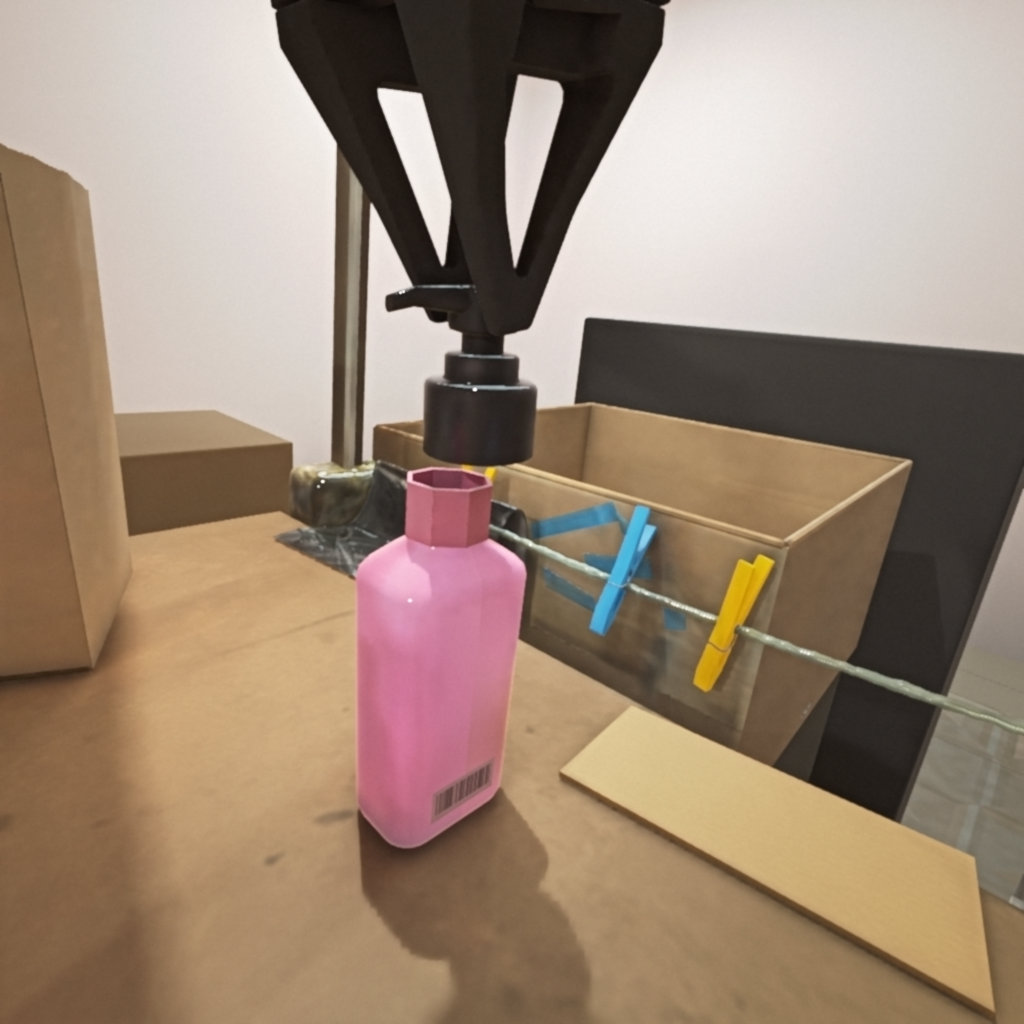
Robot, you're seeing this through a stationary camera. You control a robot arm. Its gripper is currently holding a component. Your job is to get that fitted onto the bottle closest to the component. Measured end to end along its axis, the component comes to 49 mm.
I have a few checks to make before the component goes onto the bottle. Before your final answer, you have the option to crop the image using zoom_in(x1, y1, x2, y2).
zoom_in(290, 290, 590, 590)
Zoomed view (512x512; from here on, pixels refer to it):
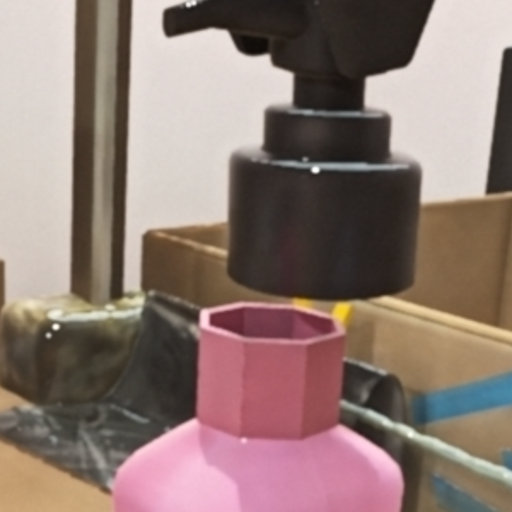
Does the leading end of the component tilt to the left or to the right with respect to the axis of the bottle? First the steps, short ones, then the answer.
Leading end at [321, 273]
30 mm back along its center line: [328, 109]
If it were straight, that would be at [334, 109]
The difference has a component of 6.1 px to the left
At about 5.63 px/mm, that's 6.1 / 5.63 = 1.1 mm
Its top leans asin(1.1 / 30) = 2° that way, so its leading end points to the right
Final answer: right
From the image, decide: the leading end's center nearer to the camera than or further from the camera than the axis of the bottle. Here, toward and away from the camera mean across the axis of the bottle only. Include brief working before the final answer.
Leading end at [321, 273], bottle at [272, 322]
Gap along the axis ≈ 11.7 mm
Pushed straight on, it lands at [316, 333]
Its miss has a component of 7.6 px nearer to the camera
Scale that way ≈ 1.37 px/mm
Offset = 7.6 / 1.37 = 5.5 mm
Final answer: nearer
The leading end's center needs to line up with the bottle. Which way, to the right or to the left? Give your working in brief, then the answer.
Leading end at [321, 273], bottle at [272, 322]
Gap along the axis ≈ 11.7 mm
Pushed straight on, it lands at [316, 333]
Its miss has a component of 44.9 px to the right
Scale that way ≈ 5.19 px/mm
Offset = 44.9 / 5.19 = 8.7 mm
Final answer: left
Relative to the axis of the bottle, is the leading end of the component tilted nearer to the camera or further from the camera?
further
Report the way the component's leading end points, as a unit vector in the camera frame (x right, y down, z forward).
[-0.06, 0.93, 0.37]
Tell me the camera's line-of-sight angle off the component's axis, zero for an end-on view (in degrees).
74°
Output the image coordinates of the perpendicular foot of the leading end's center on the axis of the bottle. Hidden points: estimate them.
[276, 263]
